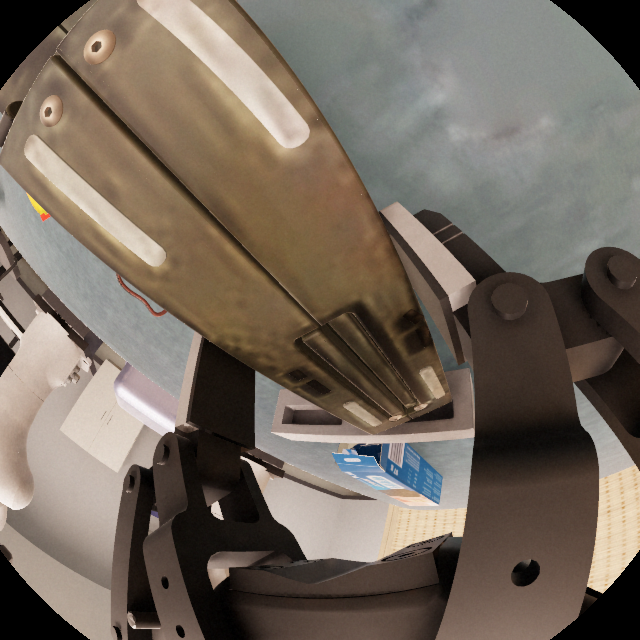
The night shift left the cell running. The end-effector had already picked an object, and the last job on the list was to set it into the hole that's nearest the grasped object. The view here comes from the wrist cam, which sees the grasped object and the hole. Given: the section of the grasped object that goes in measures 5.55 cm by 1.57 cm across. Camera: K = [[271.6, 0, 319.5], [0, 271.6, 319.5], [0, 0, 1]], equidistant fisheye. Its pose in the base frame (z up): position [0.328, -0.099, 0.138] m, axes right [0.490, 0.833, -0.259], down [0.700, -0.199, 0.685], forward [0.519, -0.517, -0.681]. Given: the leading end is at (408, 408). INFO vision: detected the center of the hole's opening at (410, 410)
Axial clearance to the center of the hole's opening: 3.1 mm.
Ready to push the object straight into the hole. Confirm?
Not yet. Tilt the object's rear end 2° to the left and 2° toward the top of the picture, pivoting on its leading end. Twist it 20° clockwise, as seen from its rear end. Then guide it straight in.
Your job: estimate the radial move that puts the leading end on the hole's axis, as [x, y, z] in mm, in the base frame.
[0.0, 0.3, 0.0]
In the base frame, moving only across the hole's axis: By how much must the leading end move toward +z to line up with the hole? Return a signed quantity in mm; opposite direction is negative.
0.0
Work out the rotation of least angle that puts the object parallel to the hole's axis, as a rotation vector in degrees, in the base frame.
[0, -2, 2]
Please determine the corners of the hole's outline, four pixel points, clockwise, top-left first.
(371, 401), (452, 392), (453, 418), (369, 424)
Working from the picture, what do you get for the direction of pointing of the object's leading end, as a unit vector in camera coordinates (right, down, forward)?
[0.50, 0.52, 0.69]
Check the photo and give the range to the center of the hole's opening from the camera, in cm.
18.0 cm
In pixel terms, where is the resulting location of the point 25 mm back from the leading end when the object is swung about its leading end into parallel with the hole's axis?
(396, 396)
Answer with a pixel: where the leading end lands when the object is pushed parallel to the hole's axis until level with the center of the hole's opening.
(409, 410)
